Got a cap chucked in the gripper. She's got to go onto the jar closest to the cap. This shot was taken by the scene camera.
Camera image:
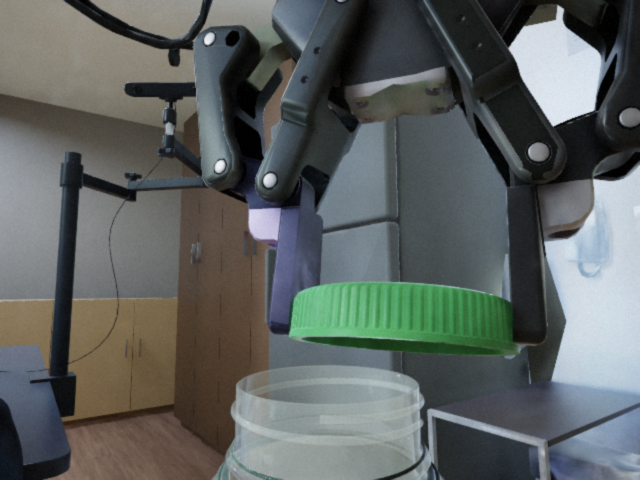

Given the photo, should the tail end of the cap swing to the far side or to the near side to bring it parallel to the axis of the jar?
near side
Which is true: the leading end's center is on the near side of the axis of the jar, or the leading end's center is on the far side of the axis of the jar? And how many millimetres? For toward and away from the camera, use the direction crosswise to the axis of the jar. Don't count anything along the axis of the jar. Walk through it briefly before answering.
Leading end at [398, 346], jar at [327, 380]
Gap along the axis ≈ 8.6 mm
Pushed straight on, it lands at [399, 379]
Its miss has a component of 2.4 px to the far side
Scale that way ≈ 0.79 px/mm
Offset = 2.4 / 0.79 = 3.0 mm
Final answer: 3.0 mm to the far side
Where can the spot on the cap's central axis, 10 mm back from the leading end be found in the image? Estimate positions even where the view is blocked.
[399, 309]
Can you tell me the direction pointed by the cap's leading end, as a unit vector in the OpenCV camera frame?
[-0.08, 0.96, -0.28]
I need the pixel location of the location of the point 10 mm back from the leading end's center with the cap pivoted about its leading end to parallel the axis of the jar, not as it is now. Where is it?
[397, 309]
